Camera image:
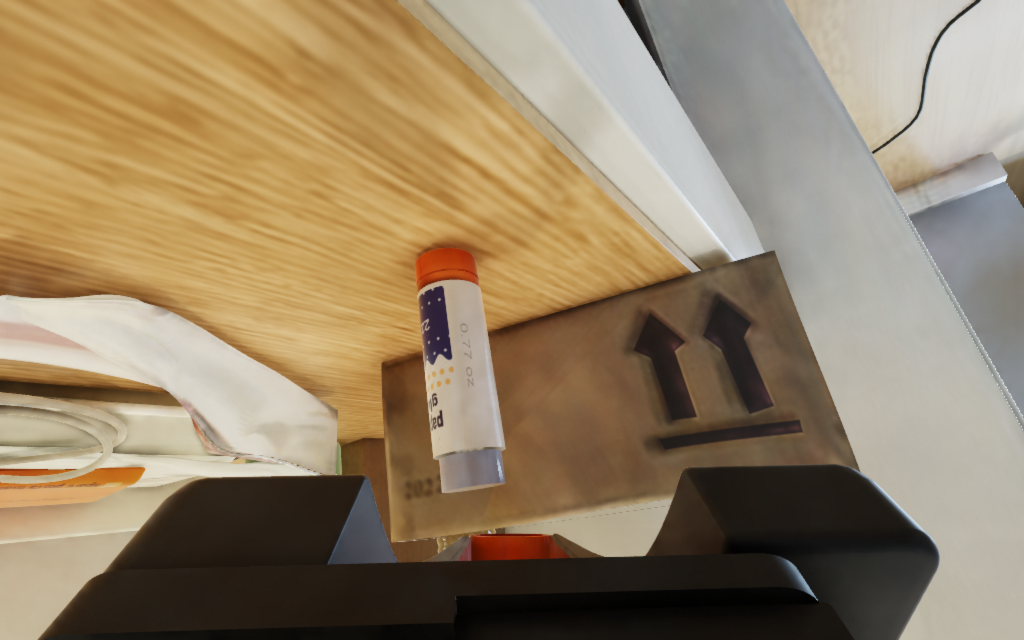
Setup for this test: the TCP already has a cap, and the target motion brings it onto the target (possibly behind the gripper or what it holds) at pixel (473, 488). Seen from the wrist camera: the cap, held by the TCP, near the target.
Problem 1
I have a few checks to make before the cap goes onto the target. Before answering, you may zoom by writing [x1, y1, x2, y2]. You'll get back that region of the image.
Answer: [390, 390, 600, 600]
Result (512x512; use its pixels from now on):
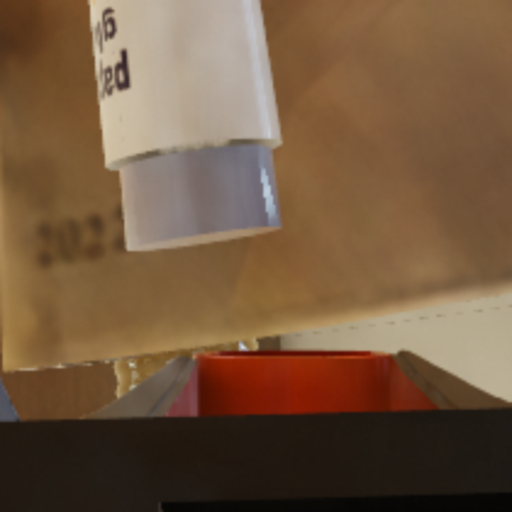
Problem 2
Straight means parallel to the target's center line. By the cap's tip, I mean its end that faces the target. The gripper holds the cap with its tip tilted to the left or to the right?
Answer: The tip is tilted to the right.
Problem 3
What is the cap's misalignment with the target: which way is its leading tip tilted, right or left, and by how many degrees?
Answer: Right, 8 degrees
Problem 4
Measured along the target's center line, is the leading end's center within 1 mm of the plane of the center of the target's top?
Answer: no
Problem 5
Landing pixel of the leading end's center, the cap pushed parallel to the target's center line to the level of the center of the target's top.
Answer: x=277, y=226
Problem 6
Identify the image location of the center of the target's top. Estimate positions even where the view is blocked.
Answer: x=204, y=239
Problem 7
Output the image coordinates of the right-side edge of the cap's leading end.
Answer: x=393, y=353
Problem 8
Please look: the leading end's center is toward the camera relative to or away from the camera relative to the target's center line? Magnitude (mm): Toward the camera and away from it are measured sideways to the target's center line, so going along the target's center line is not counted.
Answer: Unclear from this view: somewhere between 13.0 mm toward and 8.0 mm away. A closer look or another angle would help.
